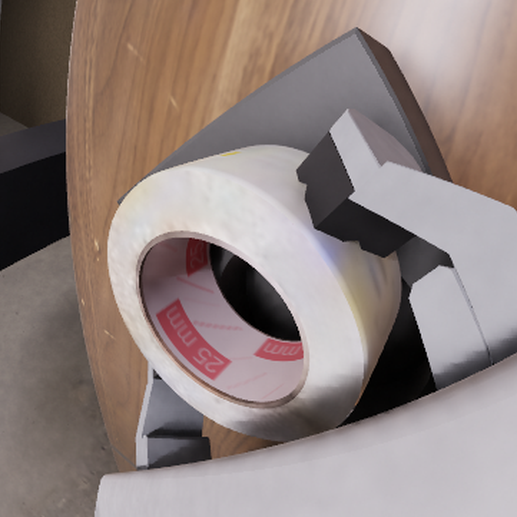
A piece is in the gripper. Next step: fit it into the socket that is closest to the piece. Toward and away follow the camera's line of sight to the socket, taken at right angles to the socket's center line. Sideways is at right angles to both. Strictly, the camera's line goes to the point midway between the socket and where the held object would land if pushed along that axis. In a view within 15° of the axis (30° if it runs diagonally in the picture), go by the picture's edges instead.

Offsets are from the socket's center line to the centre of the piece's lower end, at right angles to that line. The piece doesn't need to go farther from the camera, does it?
Yes, it does.
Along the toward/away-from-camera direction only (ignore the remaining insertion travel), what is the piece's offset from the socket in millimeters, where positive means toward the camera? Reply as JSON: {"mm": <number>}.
{"mm": 13}
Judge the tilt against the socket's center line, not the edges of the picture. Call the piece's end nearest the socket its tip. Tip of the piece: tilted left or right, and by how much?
Right by 2°
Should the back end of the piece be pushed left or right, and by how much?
Right, 2°
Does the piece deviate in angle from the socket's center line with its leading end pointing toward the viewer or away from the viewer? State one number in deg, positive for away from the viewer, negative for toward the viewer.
0
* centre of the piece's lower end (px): (274,272)
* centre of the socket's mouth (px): (312,342)
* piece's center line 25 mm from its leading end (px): (218,322)
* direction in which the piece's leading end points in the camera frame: [0.52, -0.41, 0.75]
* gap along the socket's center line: 1 mm
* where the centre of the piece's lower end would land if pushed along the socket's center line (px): (277,270)
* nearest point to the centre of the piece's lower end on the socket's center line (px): (310,345)
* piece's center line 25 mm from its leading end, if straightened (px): (220,324)
